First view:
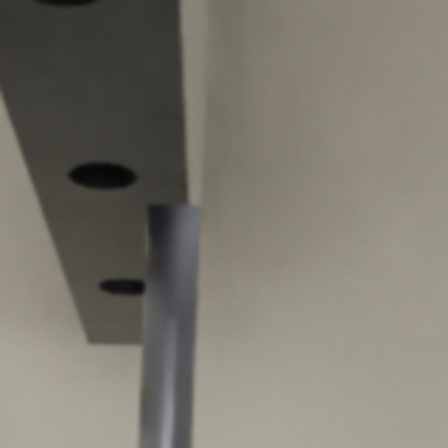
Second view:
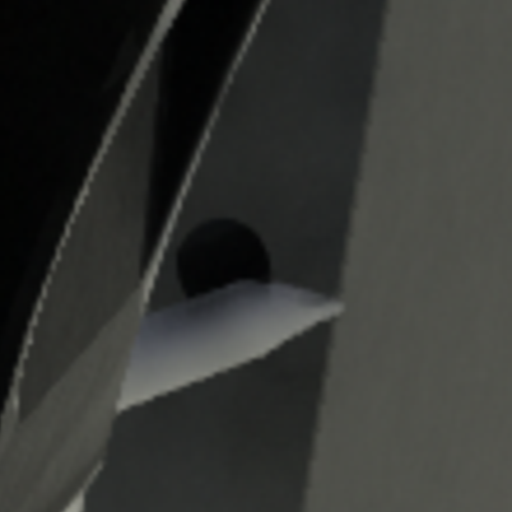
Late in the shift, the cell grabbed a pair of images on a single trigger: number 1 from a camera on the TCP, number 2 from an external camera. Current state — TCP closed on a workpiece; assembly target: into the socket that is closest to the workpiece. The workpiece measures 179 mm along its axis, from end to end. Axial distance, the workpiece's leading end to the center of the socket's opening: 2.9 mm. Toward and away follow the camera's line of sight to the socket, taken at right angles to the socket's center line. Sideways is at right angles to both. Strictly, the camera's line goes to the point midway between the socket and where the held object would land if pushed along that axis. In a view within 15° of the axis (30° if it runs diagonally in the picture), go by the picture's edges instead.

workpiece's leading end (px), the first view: (173, 206)
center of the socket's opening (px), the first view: (102, 176)
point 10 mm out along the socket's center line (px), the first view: (97, 277)
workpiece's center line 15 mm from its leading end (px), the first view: (168, 359)
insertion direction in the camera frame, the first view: [0.05, -0.99, 0.14]
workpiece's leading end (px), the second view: (306, 297)
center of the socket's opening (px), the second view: (223, 267)
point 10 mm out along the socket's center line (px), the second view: (173, 287)
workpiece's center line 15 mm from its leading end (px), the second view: (233, 324)
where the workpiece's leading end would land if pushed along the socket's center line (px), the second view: (320, 291)
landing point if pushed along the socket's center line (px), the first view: (175, 177)
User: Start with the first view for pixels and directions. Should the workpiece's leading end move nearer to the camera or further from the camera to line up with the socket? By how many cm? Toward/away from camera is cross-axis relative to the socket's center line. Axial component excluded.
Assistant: 0.04 cm further
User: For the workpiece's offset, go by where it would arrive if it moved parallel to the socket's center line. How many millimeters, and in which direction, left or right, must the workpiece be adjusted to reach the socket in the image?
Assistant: 6.9 mm, left
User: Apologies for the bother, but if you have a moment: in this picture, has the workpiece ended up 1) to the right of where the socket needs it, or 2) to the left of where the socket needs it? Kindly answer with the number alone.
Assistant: 1
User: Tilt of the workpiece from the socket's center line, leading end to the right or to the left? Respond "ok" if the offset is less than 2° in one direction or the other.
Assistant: ok
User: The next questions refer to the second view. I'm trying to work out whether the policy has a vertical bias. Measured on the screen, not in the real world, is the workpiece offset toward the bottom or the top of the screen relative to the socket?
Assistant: Bottom
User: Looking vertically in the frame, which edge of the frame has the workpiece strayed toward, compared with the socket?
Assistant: The bottom edge
